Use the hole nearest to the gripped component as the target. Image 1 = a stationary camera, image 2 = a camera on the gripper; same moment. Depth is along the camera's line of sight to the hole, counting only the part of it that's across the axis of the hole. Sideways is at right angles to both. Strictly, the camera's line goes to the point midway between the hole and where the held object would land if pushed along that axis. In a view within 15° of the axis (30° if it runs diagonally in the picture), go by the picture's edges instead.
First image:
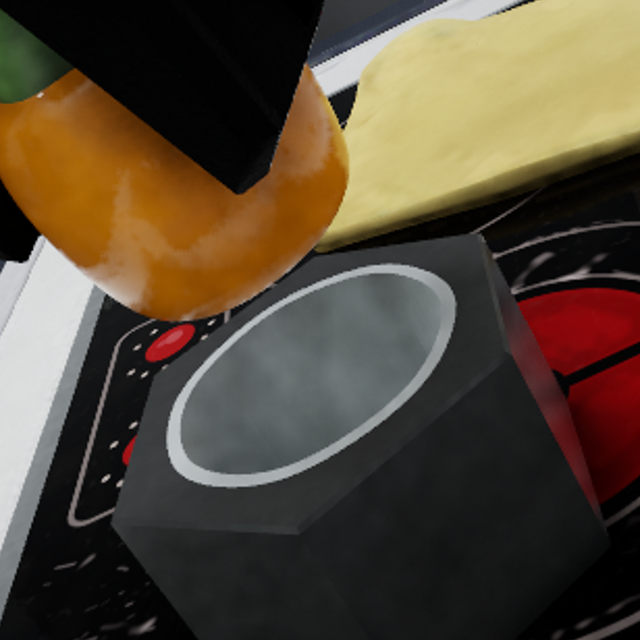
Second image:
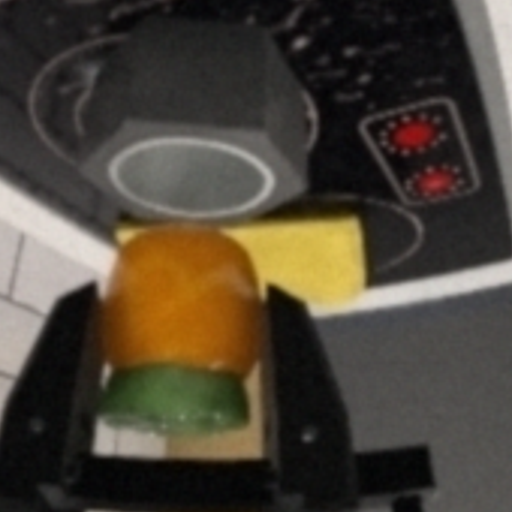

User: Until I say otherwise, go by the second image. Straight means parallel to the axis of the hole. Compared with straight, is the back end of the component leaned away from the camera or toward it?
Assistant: Toward the camera

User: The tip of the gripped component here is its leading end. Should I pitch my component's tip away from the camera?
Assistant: No.

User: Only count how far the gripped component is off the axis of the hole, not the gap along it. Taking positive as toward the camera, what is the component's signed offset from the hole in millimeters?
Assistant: -2.9 mm

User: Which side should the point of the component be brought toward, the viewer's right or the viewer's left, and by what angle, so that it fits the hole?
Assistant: The viewer's right, 2°
